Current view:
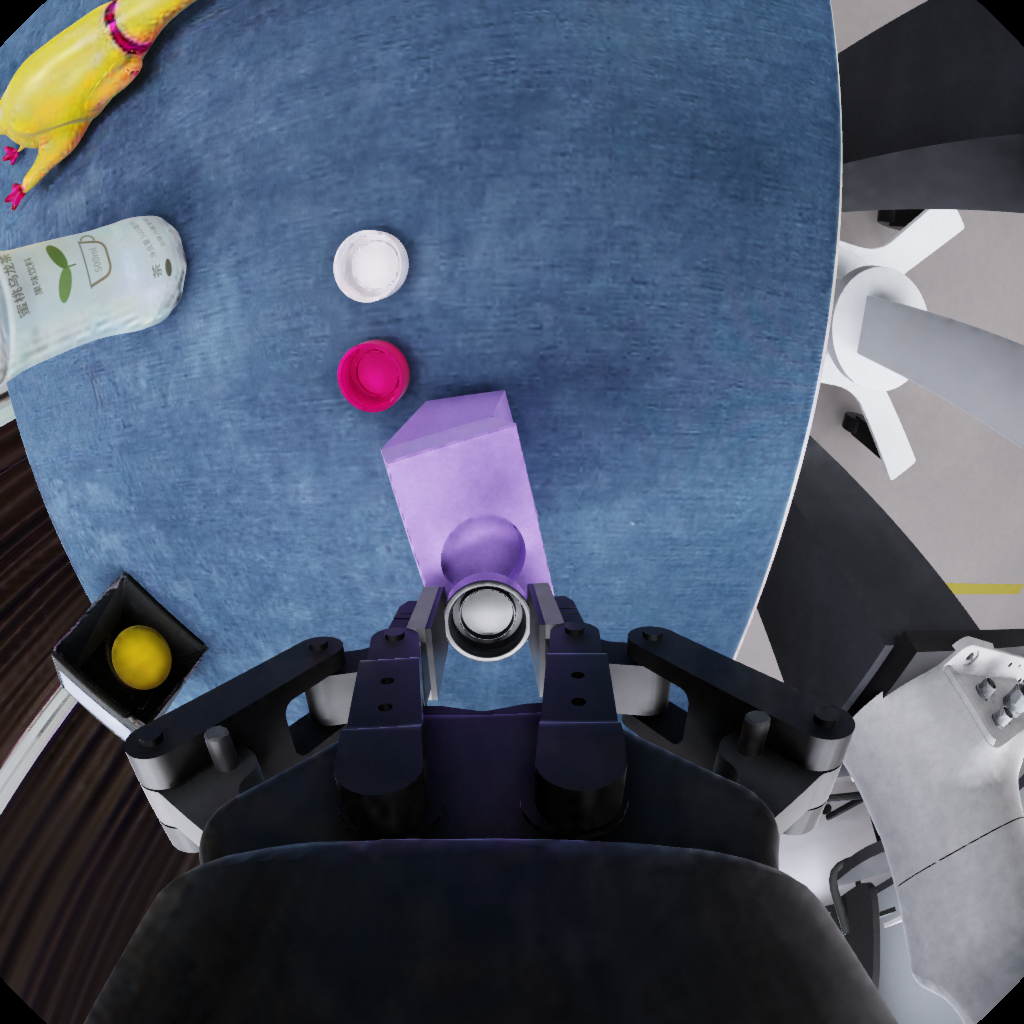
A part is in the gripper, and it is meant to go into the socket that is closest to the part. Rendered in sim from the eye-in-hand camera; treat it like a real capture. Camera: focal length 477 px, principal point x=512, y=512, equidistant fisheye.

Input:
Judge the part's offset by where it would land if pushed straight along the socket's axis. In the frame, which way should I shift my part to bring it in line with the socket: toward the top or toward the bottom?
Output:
top
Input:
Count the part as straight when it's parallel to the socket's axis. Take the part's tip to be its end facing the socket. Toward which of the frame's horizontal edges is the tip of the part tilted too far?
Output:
Toward the bottom edge
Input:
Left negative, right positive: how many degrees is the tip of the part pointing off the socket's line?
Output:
16°
